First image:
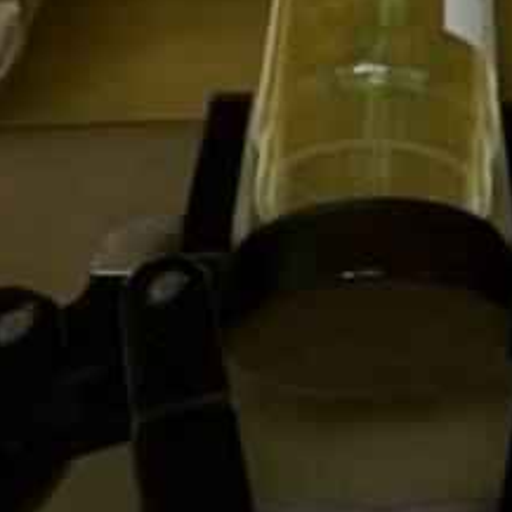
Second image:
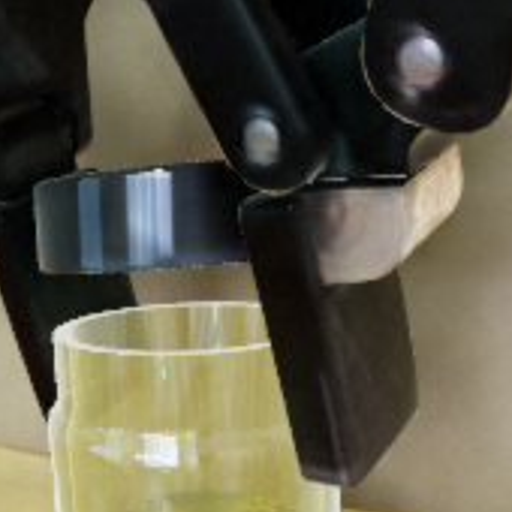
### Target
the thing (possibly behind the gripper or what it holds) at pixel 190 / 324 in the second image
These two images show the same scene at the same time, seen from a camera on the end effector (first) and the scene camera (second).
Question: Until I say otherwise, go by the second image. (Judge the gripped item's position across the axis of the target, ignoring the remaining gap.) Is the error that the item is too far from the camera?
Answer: Yes

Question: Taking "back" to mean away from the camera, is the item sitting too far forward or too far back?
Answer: too far back

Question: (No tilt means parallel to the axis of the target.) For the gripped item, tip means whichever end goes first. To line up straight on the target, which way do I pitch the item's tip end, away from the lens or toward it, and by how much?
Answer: Away from the lens, 3°

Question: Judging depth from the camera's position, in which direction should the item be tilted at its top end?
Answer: Toward the camera's position

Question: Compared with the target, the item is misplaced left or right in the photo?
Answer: Right

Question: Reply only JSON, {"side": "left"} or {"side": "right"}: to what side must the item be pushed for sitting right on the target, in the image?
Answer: {"side": "left"}

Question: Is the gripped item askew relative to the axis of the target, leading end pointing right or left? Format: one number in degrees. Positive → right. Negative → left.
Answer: 2

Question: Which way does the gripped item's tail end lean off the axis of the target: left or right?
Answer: Left
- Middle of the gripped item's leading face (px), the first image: (370, 264)
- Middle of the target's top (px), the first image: (373, 204)
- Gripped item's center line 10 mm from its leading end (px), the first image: (371, 329)
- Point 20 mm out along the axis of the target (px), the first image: (367, 327)
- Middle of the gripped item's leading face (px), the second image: (196, 257)
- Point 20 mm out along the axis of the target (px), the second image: (184, 181)
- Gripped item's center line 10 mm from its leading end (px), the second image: (191, 186)
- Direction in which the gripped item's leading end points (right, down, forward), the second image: [0.07, 0.99, 0.08]
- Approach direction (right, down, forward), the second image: [0.04, 0.99, 0.14]
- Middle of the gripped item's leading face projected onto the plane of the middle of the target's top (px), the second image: (199, 322)
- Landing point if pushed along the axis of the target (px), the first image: (373, 211)
